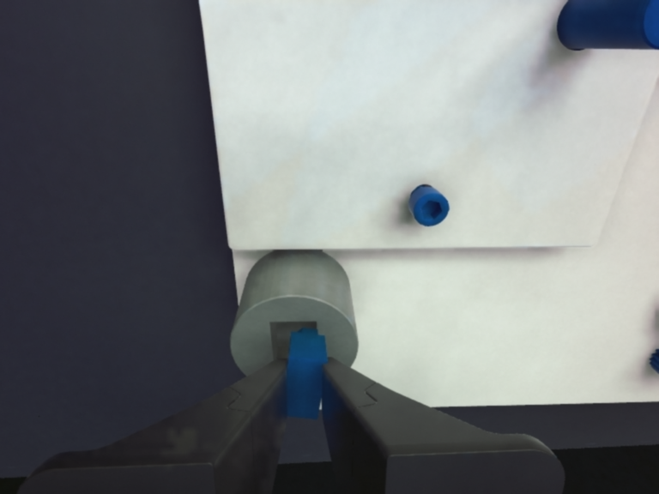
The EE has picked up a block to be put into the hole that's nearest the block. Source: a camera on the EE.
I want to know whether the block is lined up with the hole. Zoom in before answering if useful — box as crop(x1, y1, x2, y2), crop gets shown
crop(230, 260, 390, 420)
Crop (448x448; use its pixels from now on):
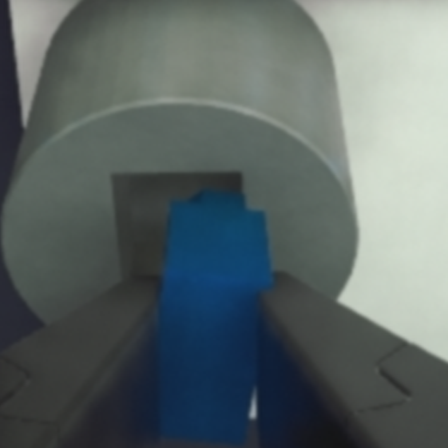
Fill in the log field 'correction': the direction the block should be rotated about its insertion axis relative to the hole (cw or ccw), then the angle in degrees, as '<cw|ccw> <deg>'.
ccw 10
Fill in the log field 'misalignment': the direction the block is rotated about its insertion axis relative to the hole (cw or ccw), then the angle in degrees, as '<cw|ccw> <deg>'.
cw 10
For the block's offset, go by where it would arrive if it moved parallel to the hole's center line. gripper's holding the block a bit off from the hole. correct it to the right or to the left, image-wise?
to the left
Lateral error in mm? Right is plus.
3.6 mm
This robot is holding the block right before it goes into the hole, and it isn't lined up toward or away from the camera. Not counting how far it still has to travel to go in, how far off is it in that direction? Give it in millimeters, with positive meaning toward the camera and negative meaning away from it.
+2.7 mm
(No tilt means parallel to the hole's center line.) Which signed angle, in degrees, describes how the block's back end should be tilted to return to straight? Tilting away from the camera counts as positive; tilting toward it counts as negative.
+15°
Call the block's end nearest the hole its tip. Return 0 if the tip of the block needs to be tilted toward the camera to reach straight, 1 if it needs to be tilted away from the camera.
0
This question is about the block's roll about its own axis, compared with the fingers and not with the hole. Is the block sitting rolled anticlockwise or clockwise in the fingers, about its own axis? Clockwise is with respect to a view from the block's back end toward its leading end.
Clockwise
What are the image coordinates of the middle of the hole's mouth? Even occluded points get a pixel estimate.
(180, 247)
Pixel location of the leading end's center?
(207, 247)
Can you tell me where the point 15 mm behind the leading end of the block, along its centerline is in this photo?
(206, 306)
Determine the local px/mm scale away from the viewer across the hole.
5.5
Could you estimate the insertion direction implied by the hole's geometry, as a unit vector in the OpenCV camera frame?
[-0.04, -0.47, 0.88]
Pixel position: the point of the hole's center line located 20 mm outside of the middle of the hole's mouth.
(173, 362)
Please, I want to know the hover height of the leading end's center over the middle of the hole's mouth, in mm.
2.7
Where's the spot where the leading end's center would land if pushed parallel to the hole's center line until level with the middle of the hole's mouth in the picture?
(207, 233)
